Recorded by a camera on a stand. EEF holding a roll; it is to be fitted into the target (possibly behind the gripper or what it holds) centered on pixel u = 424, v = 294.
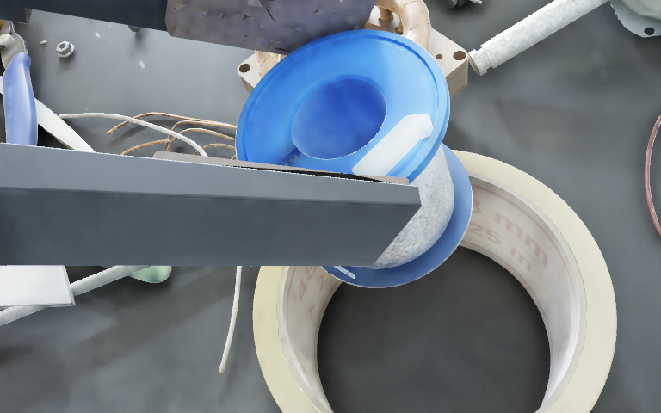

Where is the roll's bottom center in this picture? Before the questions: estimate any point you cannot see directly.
[383, 206]
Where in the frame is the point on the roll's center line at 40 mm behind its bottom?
[341, 125]
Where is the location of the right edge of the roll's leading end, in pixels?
[470, 184]
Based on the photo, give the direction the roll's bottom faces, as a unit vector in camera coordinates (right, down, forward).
[0.32, 0.46, 0.83]
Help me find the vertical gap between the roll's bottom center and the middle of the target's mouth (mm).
8.1 mm
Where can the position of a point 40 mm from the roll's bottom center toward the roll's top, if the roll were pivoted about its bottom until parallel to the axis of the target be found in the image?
[365, 119]
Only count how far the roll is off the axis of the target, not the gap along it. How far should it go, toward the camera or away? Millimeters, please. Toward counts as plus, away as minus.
+24.9 mm
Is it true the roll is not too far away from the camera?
No
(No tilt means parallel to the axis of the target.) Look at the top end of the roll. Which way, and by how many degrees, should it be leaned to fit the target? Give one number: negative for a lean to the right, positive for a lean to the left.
-8°
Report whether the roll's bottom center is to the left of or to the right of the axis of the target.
Left
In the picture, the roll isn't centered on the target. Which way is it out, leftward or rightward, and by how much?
Leftward, 6.7 mm
